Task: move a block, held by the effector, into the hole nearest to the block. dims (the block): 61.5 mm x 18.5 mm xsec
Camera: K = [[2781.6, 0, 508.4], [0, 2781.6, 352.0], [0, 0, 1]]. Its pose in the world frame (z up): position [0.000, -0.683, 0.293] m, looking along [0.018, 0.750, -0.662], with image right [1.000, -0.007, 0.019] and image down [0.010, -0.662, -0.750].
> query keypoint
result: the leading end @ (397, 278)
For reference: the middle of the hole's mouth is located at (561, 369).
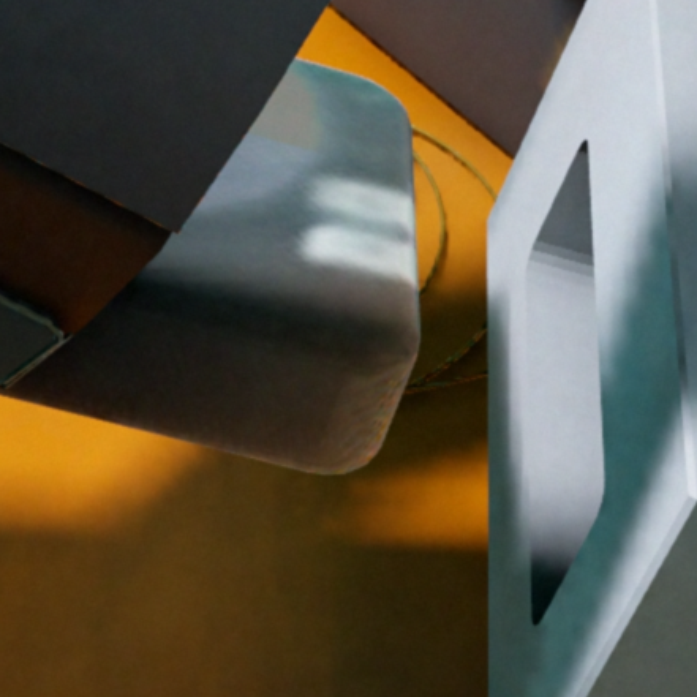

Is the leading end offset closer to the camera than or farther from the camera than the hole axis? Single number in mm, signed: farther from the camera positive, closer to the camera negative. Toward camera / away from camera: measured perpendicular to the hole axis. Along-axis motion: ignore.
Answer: 2.3
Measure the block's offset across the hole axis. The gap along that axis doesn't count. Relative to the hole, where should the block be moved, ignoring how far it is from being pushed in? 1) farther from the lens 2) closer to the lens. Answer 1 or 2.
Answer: 2
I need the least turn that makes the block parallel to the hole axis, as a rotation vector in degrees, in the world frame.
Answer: [0, 0, 0]
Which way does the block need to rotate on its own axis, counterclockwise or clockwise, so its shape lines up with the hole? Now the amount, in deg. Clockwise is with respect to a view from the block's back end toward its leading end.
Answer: clockwise, 7°
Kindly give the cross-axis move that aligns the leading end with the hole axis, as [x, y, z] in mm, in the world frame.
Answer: [-0.9, -5.1, -2.5]
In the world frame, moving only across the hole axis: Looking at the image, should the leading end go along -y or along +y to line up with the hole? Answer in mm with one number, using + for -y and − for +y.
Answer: 5.1
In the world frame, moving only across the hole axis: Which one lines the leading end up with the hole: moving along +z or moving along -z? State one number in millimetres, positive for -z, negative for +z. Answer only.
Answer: 2.5
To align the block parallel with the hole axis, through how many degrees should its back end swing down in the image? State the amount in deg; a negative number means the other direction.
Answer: 0
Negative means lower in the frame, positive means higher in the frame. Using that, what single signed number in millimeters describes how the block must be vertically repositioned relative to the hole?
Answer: -5.3 mm
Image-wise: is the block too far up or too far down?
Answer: Too far up
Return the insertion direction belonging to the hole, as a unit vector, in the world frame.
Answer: [0.95, 0.00, -0.32]
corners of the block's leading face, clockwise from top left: (416, 99), (427, 352), (376, 478), (372, 215)
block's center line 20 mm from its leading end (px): (231, 233)
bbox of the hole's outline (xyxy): [524, 128, 605, 638]
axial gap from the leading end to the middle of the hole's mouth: 21.1 mm
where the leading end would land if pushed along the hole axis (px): (568, 324)
